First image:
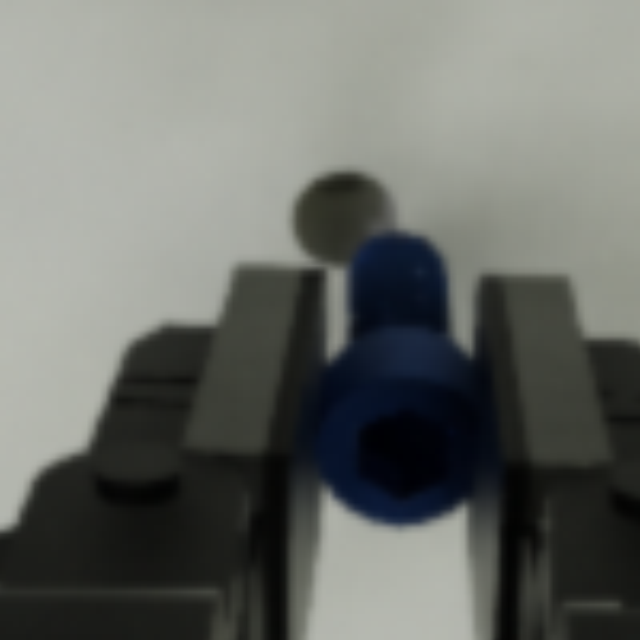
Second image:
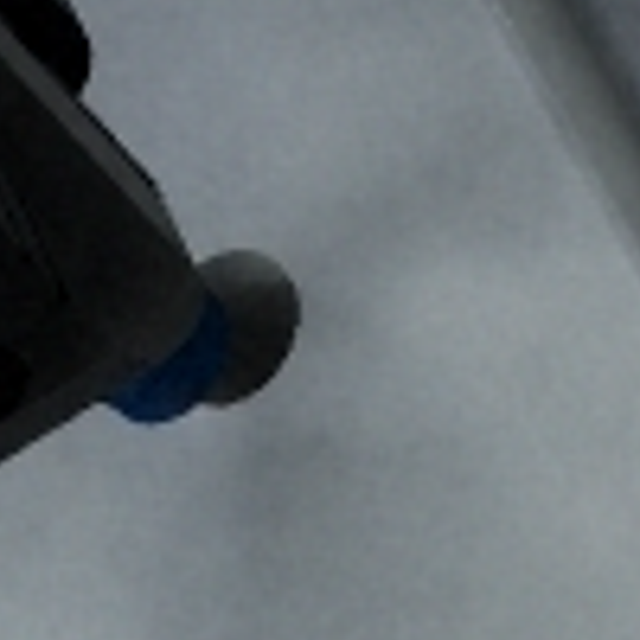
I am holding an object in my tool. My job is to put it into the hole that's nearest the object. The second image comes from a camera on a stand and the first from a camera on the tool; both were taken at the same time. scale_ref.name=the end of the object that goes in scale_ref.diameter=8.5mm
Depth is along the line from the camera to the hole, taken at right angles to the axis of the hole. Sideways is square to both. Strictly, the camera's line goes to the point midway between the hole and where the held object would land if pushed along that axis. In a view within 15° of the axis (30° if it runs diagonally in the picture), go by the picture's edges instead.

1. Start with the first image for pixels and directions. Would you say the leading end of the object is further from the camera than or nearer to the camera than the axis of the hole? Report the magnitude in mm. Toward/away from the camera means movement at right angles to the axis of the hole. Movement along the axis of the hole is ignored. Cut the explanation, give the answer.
Further, 1.8 mm

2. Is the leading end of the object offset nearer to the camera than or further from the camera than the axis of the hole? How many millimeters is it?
Further, 1.8 mm

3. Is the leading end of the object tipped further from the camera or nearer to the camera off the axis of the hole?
Further

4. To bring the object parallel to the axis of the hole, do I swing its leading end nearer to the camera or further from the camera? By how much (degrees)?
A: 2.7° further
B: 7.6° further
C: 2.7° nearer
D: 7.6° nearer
C

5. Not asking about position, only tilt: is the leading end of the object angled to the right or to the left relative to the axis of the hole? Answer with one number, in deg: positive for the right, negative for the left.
2.9

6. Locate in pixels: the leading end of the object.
[397, 273]

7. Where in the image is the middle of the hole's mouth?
[345, 221]

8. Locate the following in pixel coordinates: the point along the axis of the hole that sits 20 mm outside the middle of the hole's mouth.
[358, 341]

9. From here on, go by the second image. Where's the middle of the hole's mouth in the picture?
[226, 327]

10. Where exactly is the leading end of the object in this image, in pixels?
[169, 355]

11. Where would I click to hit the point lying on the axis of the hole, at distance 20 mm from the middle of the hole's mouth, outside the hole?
[24, 206]

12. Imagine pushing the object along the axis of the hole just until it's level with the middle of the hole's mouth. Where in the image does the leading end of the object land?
[236, 394]

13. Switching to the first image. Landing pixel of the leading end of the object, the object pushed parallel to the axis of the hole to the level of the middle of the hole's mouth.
[391, 234]
